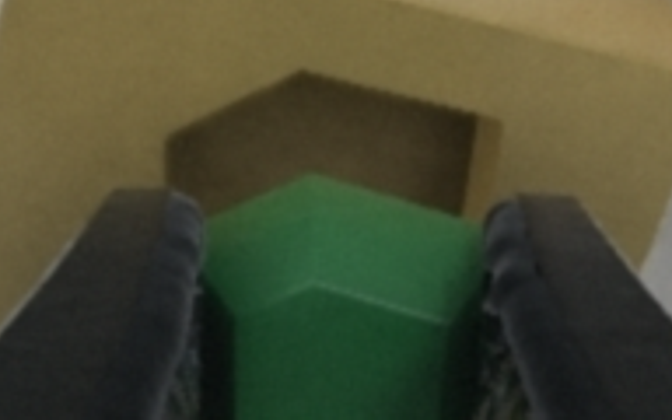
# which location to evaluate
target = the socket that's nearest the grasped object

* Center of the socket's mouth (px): (324,216)
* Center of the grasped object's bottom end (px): (334,283)
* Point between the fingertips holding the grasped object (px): (340,327)
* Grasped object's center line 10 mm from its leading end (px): (334,350)
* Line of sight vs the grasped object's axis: 22°
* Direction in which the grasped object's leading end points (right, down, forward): [0.01, -0.18, 0.98]
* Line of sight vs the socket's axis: 30°
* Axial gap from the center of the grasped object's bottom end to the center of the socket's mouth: 0.0079 m
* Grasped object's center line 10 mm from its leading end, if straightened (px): (350,374)
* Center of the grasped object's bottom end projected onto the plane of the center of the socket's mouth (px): (323,219)
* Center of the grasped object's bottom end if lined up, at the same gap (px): (335,279)
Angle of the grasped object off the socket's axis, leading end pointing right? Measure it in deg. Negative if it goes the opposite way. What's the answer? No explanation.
+4
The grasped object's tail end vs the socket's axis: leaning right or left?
Left
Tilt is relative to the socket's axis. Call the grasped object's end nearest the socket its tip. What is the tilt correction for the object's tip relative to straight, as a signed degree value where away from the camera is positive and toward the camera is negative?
-10°
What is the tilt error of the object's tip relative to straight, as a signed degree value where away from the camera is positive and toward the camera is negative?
+10°
